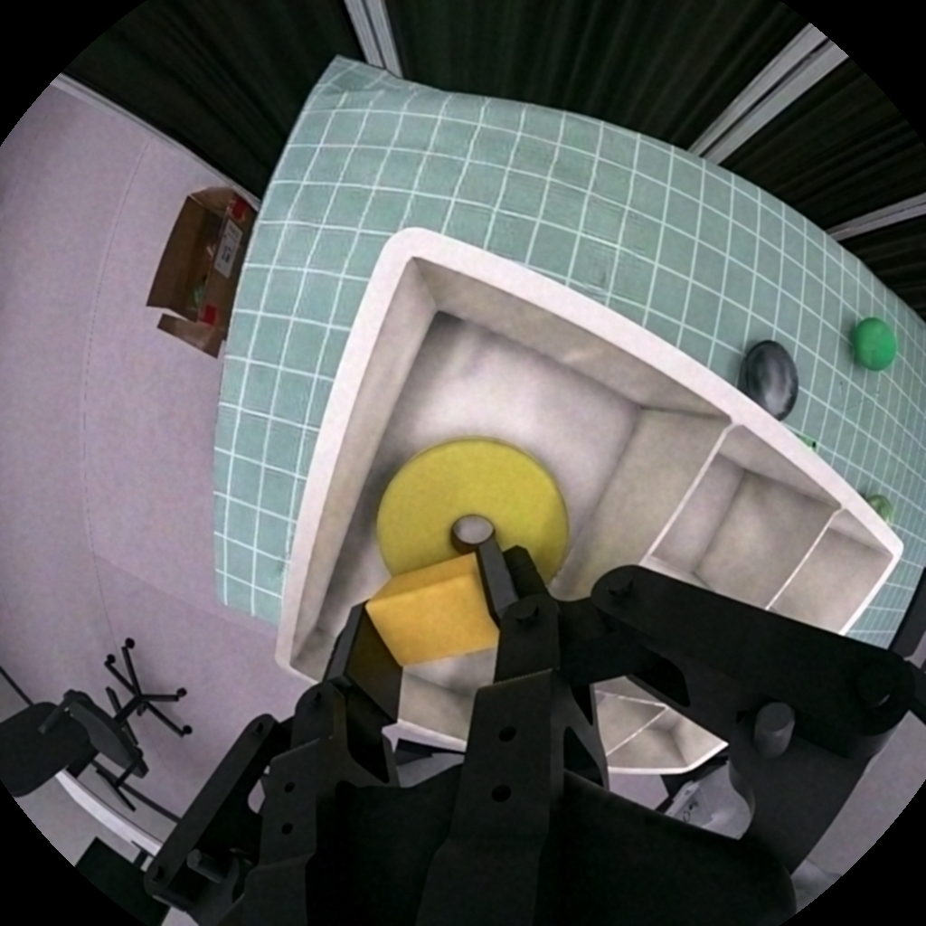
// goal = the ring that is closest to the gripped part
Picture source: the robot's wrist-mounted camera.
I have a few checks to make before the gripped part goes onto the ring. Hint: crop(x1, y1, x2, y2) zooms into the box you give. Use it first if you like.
crop(290, 400, 670, 780)
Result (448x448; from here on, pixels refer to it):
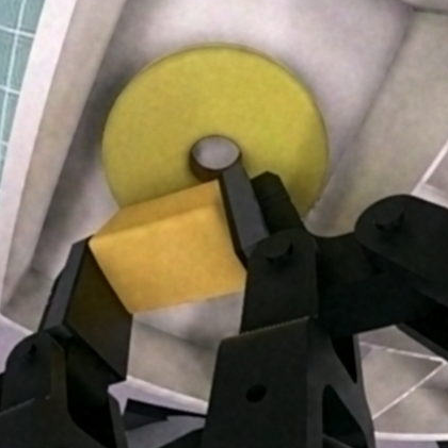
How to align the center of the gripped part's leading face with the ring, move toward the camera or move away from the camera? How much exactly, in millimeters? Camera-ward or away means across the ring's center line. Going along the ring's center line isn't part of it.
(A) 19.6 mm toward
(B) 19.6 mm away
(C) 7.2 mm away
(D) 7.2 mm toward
A
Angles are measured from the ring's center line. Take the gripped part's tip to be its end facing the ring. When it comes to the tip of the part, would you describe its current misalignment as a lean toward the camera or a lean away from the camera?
Away
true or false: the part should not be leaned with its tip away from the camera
true
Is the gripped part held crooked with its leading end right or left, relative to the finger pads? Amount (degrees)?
Right, 10 degrees
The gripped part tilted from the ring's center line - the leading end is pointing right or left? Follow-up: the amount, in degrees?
Right, 9 degrees
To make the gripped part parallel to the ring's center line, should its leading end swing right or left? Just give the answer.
Left
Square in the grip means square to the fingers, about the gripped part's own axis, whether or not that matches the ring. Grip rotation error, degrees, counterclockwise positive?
-6°
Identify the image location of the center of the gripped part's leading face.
(186, 229)
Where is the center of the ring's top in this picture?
(215, 164)
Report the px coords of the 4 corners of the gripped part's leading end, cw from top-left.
(116, 209), (228, 174), (259, 248), (148, 276)
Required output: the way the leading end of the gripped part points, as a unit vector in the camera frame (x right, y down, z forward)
[0.19, -0.11, 0.98]
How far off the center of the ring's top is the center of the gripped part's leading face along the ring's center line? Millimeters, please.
3.8 mm
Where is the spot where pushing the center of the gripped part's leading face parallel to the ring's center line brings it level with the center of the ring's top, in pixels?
(187, 223)
